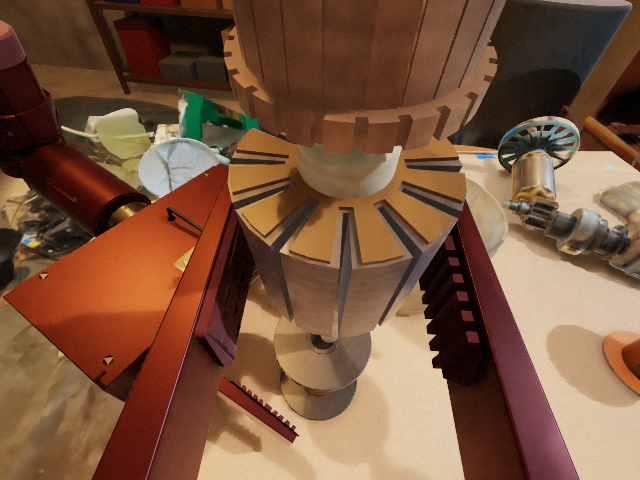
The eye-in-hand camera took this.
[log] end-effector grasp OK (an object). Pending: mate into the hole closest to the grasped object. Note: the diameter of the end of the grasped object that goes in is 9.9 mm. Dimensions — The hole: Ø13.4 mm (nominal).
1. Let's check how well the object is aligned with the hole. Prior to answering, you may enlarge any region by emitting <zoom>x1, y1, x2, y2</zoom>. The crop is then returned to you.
<zoom>280, 260, 380, 360</zoom>
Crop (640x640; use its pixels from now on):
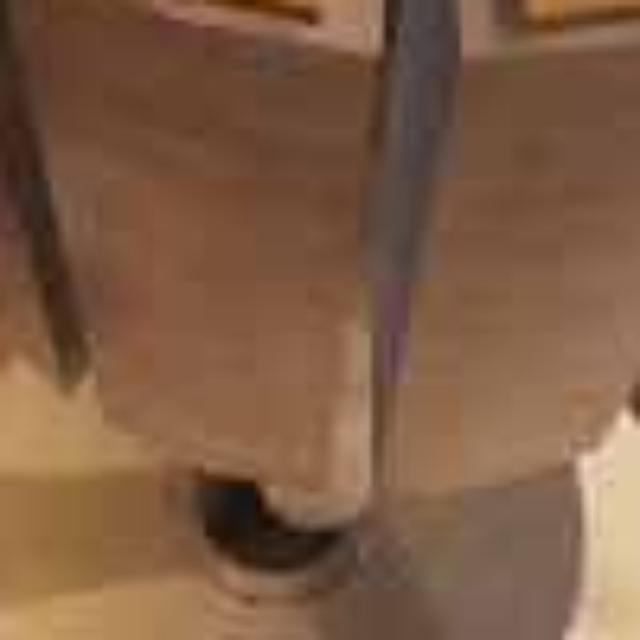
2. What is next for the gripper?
Tilt the object's top 11° to the far side, pivoting on its leading end. Shift the object 3.3 mm left and 1.6 mm to the far side. Then push it straight in.
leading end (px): (315, 471)
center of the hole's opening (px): (274, 495)
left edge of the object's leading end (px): (256, 464)
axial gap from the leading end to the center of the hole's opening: 8.9 mm
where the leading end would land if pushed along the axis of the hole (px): (309, 518)
